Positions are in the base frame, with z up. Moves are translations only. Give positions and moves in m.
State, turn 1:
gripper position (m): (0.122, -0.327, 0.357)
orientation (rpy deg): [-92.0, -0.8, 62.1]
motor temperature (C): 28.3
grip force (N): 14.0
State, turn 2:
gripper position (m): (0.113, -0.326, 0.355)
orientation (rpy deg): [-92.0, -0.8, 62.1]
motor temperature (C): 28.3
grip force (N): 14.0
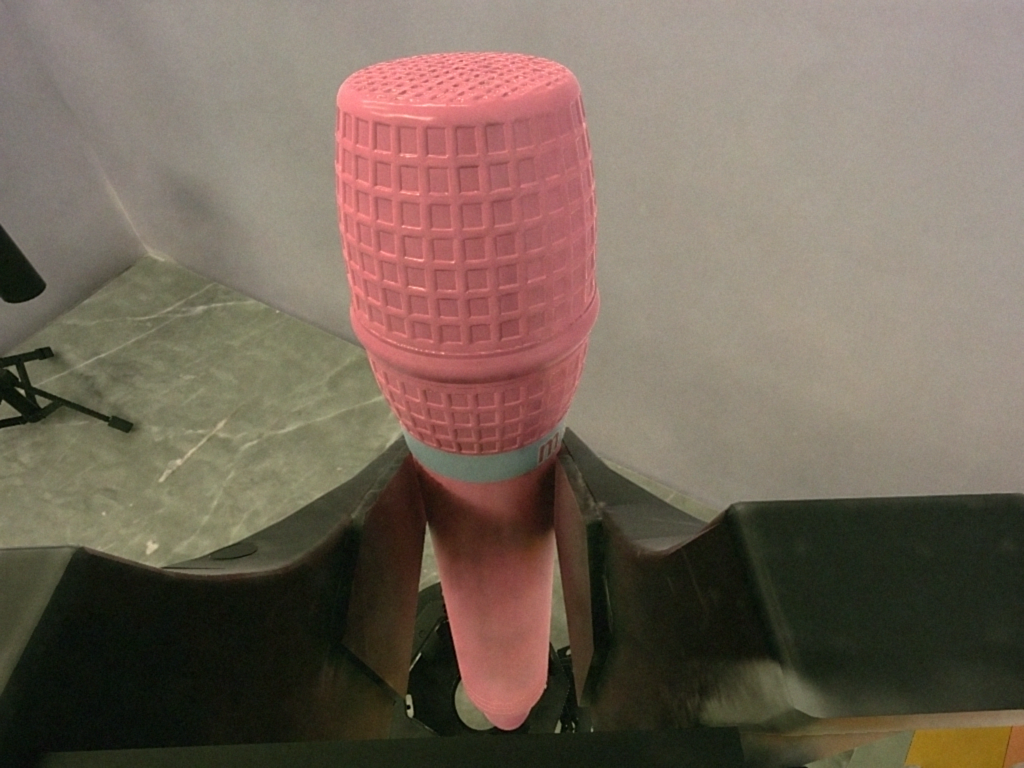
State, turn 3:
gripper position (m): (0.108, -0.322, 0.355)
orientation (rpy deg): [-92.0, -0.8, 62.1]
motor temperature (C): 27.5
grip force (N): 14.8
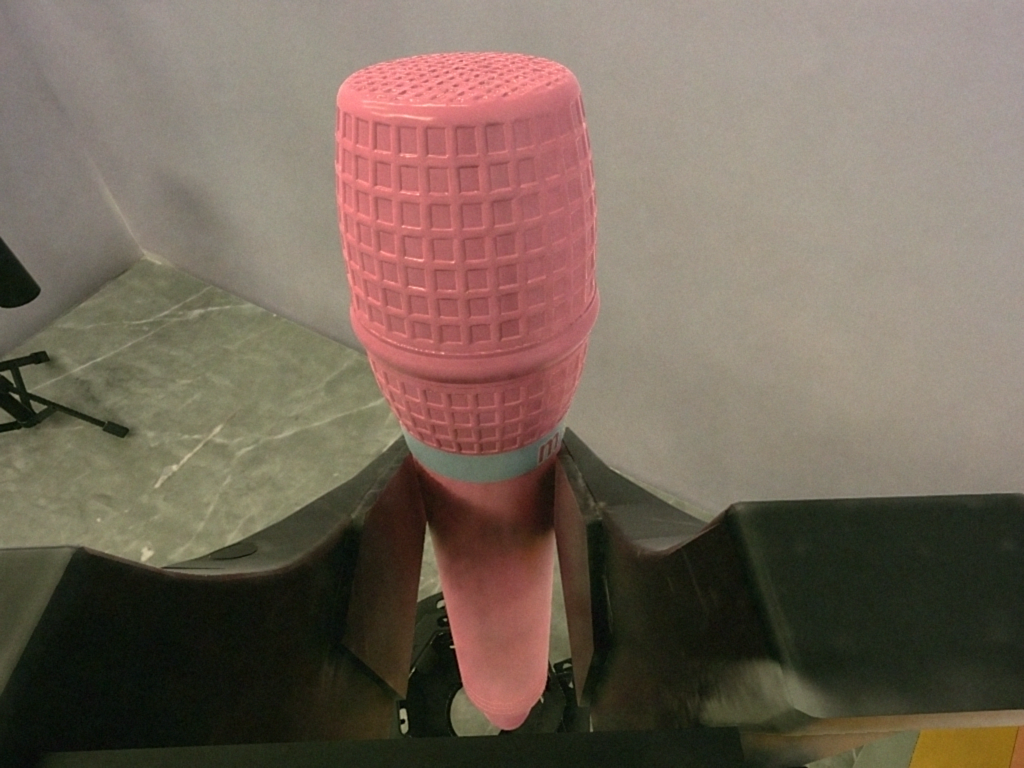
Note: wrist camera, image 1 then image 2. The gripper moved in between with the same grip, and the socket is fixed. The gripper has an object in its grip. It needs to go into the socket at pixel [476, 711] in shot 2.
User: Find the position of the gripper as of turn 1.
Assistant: (0.122, -0.327, 0.357)

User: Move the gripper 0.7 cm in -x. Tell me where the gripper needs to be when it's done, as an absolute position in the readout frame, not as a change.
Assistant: (0.101, -0.322, 0.355)
